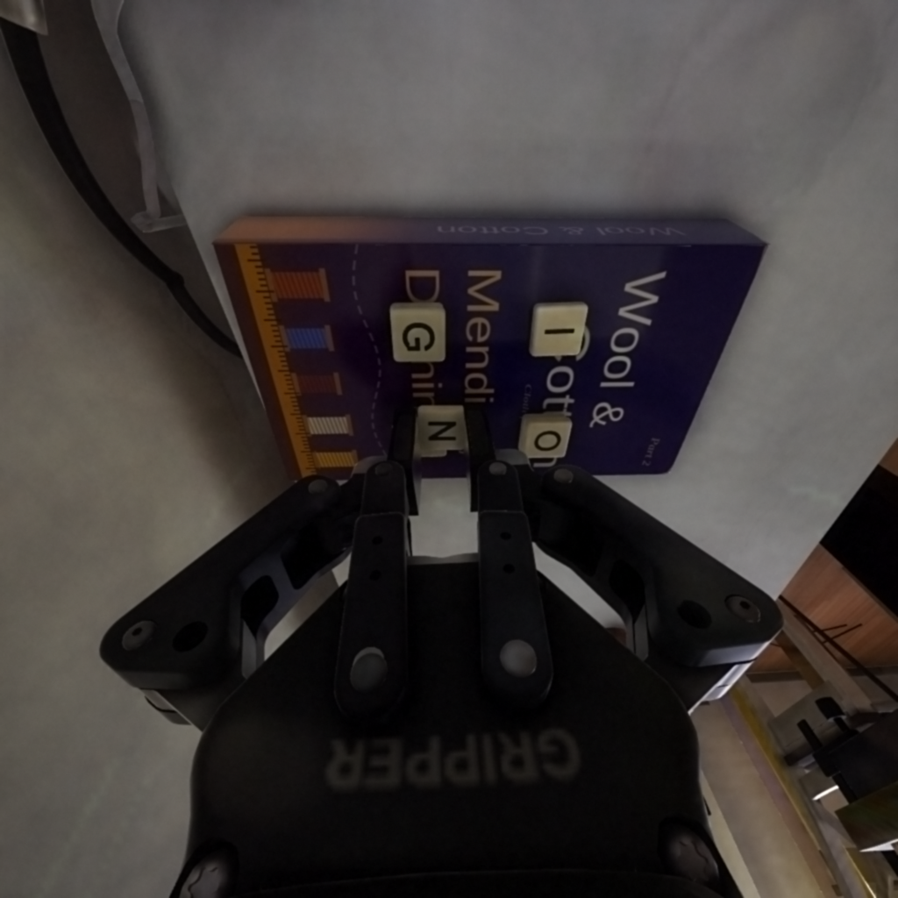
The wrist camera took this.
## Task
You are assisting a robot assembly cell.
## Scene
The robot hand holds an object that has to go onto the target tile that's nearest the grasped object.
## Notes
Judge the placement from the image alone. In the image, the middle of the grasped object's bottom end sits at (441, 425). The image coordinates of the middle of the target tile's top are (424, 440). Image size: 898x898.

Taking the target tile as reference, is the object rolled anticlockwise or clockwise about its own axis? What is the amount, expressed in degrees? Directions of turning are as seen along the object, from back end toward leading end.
Clockwise, 1°
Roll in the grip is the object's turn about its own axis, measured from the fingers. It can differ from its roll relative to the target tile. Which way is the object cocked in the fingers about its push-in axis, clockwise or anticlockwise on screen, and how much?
clockwise, 3°
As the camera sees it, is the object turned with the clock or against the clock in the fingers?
with
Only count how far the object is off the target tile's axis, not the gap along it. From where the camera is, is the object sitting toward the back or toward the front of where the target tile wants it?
front
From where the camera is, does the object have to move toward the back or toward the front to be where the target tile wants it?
back
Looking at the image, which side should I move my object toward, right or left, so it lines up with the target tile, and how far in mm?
Left, 7 mm
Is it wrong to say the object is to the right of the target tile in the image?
No
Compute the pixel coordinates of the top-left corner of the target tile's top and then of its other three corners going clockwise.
(401, 422), (446, 421), (446, 457), (404, 458)
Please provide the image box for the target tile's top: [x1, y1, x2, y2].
[401, 421, 446, 458]
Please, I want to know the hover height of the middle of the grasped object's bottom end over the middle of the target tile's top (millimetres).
7 mm
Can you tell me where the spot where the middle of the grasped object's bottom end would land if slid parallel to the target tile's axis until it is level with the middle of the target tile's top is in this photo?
(441, 417)
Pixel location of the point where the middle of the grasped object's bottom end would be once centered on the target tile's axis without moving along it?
(424, 449)
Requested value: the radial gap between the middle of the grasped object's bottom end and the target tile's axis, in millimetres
14 mm
